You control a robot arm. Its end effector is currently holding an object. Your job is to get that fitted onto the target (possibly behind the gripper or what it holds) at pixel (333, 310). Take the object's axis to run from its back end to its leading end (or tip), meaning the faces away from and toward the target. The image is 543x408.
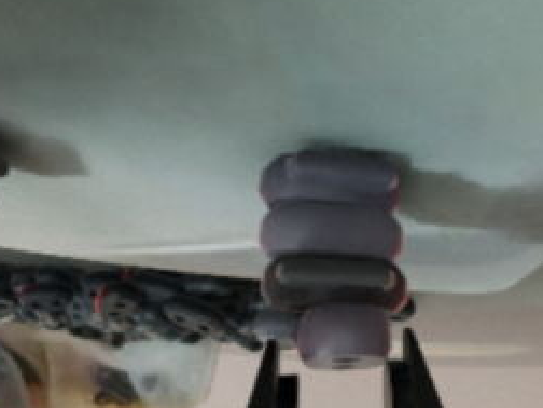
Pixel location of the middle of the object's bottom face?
[343, 316]
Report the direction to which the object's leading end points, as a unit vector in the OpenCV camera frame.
[-0.01, -0.89, 0.46]
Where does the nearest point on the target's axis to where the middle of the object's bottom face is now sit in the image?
[332, 316]
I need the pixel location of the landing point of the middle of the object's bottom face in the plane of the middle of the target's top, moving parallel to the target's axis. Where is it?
[344, 311]
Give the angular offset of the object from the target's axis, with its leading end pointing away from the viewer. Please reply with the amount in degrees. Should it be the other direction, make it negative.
2
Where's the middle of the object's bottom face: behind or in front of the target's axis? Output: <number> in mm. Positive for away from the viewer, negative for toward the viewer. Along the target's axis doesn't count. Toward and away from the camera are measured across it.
-0.1
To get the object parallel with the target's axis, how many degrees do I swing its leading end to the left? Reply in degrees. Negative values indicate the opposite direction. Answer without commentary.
-5
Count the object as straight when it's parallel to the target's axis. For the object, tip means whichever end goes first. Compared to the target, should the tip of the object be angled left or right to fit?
Right.
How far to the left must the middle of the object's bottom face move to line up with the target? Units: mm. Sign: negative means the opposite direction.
1.6
